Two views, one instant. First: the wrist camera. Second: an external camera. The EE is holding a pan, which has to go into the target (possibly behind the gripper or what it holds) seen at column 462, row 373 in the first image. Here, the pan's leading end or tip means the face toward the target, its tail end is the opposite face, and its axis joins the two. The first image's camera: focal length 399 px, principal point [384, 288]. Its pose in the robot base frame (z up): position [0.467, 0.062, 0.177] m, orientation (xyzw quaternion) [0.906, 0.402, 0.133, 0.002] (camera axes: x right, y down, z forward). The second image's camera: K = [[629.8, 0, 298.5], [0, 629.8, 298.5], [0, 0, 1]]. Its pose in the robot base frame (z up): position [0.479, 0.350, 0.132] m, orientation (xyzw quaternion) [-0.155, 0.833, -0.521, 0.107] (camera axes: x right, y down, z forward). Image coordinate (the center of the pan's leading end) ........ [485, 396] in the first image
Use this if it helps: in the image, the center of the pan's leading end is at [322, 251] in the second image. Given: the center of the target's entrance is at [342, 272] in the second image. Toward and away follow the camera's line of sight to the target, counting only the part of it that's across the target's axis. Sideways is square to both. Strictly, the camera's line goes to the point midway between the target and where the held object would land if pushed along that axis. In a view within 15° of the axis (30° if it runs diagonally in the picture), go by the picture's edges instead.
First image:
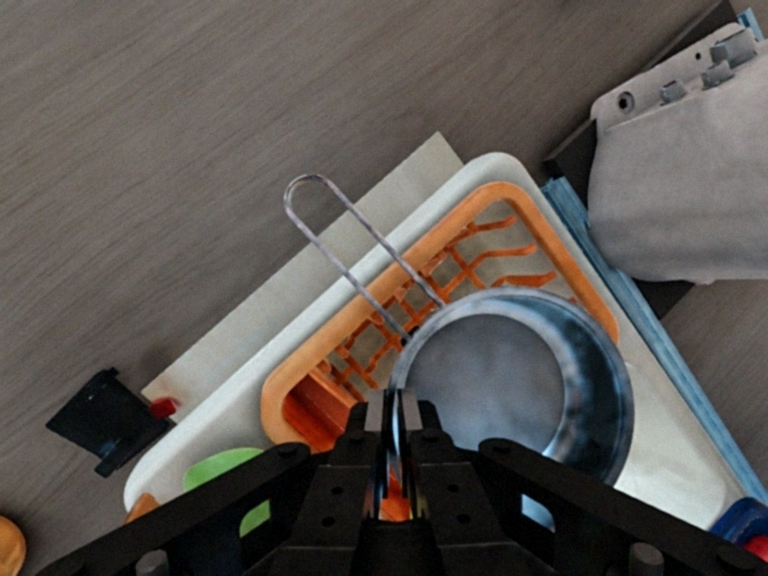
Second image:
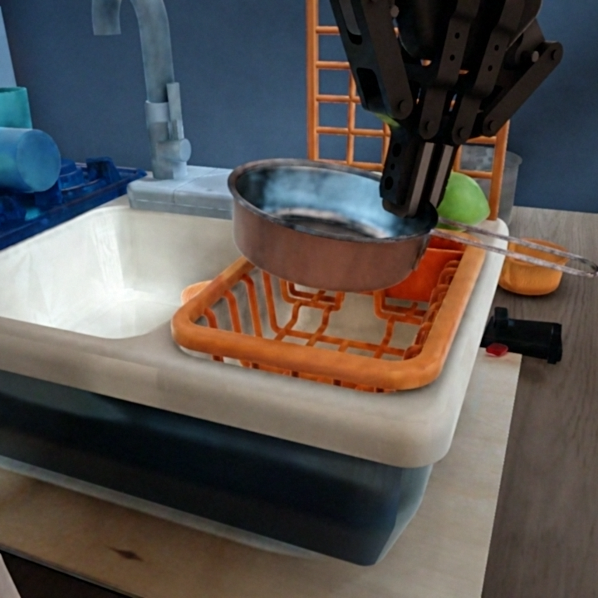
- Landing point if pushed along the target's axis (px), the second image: [322, 269]
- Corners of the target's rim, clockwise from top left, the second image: [172, 320], [298, 217], [471, 236], [416, 365]
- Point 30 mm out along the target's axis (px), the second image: [343, 213]
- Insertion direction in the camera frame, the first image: [-0.24, -0.11, 0.96]
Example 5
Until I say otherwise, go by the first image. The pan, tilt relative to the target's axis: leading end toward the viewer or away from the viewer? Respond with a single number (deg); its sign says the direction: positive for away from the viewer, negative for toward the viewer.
10.7
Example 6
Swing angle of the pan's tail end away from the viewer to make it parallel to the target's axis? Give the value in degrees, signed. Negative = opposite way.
10.7
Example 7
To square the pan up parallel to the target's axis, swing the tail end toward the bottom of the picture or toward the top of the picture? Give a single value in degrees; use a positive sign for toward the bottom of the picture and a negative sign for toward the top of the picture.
1.1
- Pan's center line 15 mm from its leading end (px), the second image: [327, 222]
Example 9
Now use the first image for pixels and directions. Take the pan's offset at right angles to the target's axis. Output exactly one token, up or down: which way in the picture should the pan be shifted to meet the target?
up
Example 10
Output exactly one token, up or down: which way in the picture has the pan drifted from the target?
down
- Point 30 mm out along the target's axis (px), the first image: [495, 397]
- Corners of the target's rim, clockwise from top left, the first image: [267, 409], [507, 186], [620, 343], [420, 550]
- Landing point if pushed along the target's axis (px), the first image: [475, 388]
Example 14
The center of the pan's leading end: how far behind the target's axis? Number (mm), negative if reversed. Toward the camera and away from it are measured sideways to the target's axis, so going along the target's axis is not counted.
10.4
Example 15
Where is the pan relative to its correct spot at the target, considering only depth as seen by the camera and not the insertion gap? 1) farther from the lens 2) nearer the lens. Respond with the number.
1
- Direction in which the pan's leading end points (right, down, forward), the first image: [-0.11, 0.02, 0.99]
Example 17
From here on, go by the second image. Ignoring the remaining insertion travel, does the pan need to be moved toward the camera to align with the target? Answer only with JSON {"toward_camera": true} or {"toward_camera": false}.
{"toward_camera": true}
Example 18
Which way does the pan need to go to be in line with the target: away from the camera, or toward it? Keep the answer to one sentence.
It needs to go toward the camera.
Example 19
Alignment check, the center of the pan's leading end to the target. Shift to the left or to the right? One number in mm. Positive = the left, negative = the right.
-10.0
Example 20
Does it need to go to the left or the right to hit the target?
right
